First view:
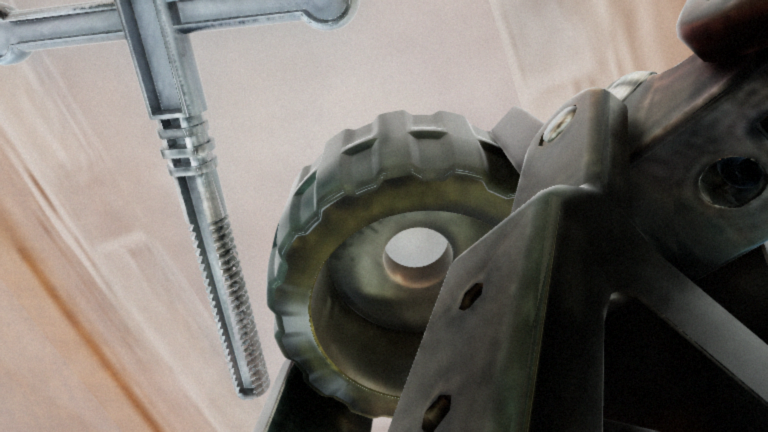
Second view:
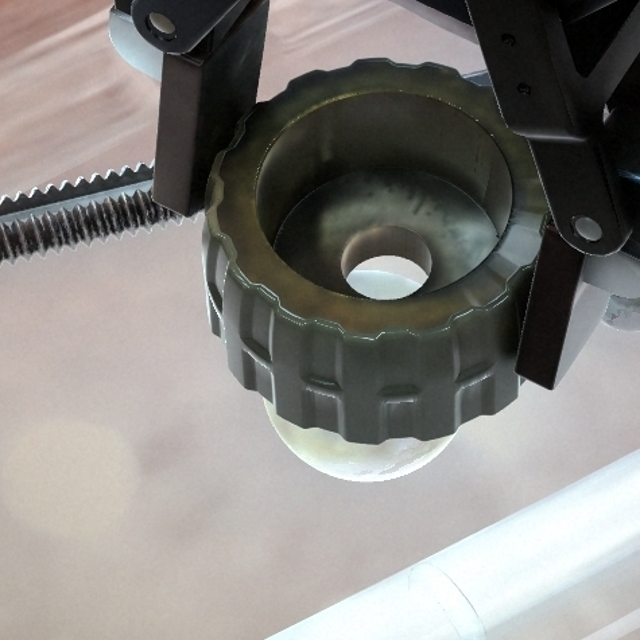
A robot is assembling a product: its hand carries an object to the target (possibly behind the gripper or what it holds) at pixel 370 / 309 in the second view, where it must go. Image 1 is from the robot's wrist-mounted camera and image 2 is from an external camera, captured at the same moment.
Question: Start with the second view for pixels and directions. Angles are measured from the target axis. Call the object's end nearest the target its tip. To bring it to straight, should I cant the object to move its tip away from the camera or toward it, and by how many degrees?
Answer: Tip toward the camera, 6°

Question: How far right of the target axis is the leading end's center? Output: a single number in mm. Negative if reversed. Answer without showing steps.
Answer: +2.7

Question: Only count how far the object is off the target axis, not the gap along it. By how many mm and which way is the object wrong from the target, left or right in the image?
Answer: 2.7 mm right

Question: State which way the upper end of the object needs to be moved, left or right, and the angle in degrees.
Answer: Right, 3 degrees

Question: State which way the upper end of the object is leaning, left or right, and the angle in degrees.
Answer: Left, 3 degrees

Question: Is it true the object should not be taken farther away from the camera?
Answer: Yes

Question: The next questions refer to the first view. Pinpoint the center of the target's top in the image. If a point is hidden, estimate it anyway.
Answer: [415, 242]

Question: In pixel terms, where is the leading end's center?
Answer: [415, 237]

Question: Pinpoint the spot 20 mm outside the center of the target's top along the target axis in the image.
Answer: [412, 282]

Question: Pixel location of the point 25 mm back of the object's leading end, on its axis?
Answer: [423, 299]

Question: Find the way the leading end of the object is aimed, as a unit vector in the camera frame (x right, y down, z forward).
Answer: [-0.01, -0.44, 0.90]

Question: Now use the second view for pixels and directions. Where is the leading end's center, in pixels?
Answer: [387, 295]

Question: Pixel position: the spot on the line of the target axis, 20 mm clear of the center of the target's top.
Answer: [374, 232]

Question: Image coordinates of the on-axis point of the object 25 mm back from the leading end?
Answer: [384, 209]

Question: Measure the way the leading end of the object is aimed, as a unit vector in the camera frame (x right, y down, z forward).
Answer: [0.02, 0.54, 0.84]

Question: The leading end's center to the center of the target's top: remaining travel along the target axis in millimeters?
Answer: 3.2 mm

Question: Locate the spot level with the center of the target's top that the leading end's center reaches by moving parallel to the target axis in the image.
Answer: [386, 307]

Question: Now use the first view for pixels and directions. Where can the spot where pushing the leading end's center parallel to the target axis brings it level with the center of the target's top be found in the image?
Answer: [415, 231]

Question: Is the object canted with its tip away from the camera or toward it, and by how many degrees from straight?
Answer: Tip toward the camera, 4°

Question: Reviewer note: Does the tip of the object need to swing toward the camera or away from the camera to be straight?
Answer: The tip needs to swing 4° away from the camera.
